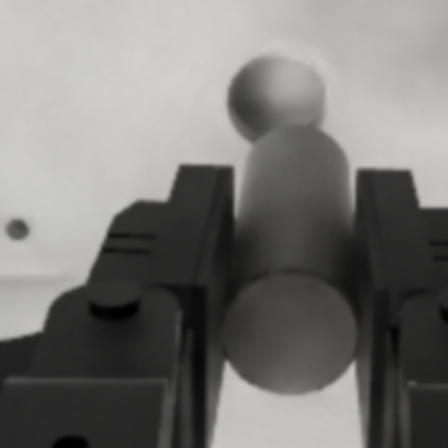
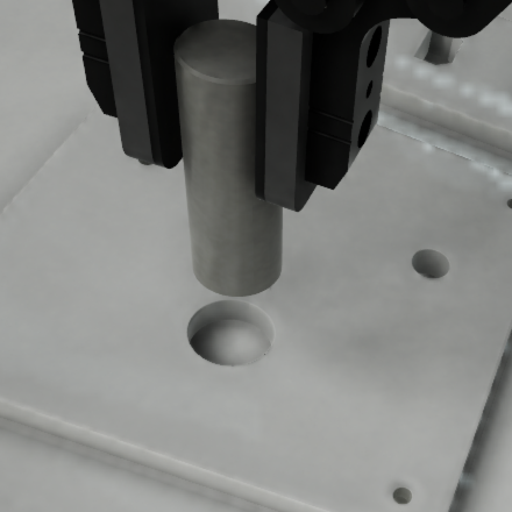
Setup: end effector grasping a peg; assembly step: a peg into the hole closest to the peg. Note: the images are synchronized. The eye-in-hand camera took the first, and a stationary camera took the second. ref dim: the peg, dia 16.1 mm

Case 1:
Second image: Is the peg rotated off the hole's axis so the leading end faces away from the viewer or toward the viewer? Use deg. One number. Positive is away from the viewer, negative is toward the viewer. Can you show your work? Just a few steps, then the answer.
If it were straight, the peg would be seen about 40° from end-on
It's seen about 42° from end-on
Its back end leans 42 - 40 = 2° away from the viewer, so its leading end points toward the viewer
=> -2

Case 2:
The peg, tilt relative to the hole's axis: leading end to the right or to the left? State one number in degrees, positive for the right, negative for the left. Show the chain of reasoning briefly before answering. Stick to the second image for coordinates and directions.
Leading end at (237, 266)
30 mm back along its center line: (233, 146)
If it were straight, that would be at (243, 151)
The difference has a component of 10.0 px to the left
At about 6.32 px/mm, that's 10.0 / 6.32 = 1.6 mm
Its back end leans asin(1.6 / 30) = 3° that way, so its leading end points to the right
=> 3

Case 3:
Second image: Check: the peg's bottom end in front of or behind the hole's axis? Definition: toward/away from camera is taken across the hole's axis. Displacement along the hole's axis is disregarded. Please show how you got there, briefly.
The second image: leading end at (237, 266), hole at (231, 331)
The first image: leading end at (296, 174), hole at (278, 101)
Let g be the gap along the axis, d the offset away from the second image's camera, and s the offset to the right in the second image
s ≈ 0.7 mm
In the second image it looks 12.5 mm out along the axis: 0.6 g + 0.8 d = 12.5
In the first image it looks 11.1 mm out along the axis: 0.32 g - 0.91 d - 0.26 s = 11.1
Solving: g = 25.4 mm, d = -3.5 mm
=> In front

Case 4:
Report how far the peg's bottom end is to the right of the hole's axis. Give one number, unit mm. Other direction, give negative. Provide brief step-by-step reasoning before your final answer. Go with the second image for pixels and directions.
Leading end at (237, 266), hole at (231, 331)
Gap along the axis ≈ 25.5 mm
Pushed straight in, it lands at (234, 345)
Its miss has a component of 3.3 px to the right
Scale that way ≈ 5.04 px/mm
Offset = 3.3 / 5.04 = 0.7 mm
=> 0.7
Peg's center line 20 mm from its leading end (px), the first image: (294, 228)
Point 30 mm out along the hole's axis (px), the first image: (285, 167)
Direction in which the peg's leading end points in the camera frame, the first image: [0.01, -0.29, 0.96]
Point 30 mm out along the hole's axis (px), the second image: (235, 236)
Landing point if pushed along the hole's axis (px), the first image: (289, 118)

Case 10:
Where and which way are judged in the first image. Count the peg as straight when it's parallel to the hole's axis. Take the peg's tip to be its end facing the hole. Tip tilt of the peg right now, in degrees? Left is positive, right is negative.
-3°
